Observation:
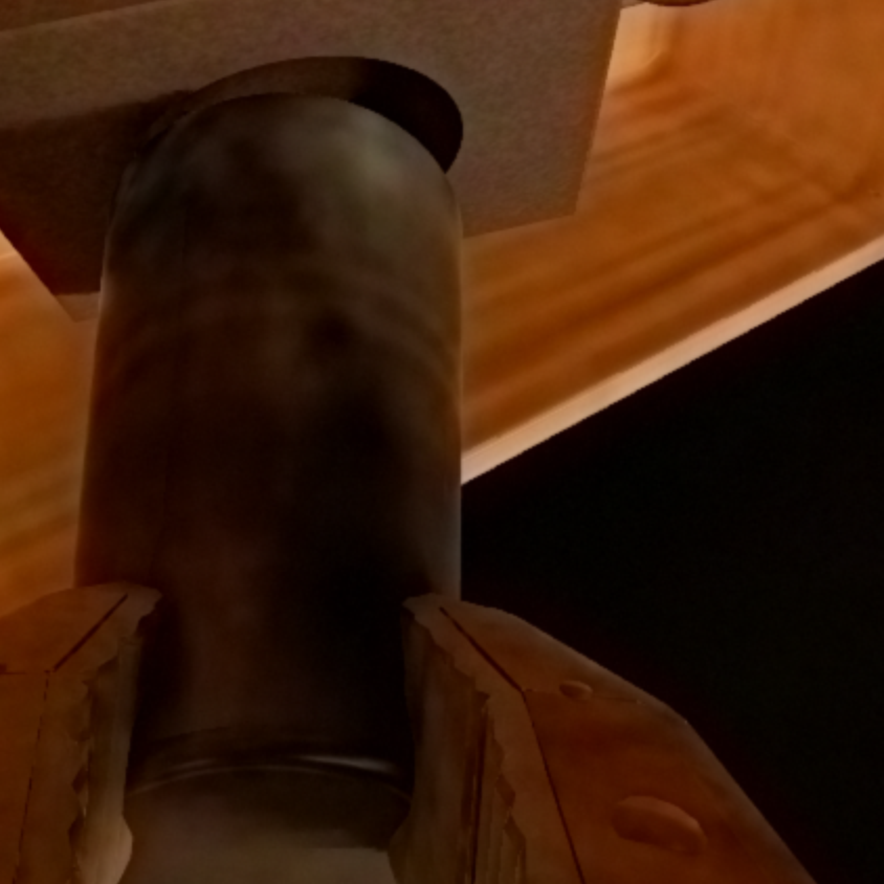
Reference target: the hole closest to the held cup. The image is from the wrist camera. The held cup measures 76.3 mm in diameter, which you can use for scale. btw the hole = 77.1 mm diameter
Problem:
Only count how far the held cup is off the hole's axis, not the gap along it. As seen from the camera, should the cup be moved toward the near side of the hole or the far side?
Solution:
far

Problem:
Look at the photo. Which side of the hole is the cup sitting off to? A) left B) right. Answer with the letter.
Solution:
A

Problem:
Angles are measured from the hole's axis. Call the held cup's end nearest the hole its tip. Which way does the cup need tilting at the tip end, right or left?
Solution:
Left

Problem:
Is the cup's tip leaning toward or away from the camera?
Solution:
It's leaning away from the camera.

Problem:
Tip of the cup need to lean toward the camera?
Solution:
Yes

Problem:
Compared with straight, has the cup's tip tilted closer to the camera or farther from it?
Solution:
Farther from the camera.
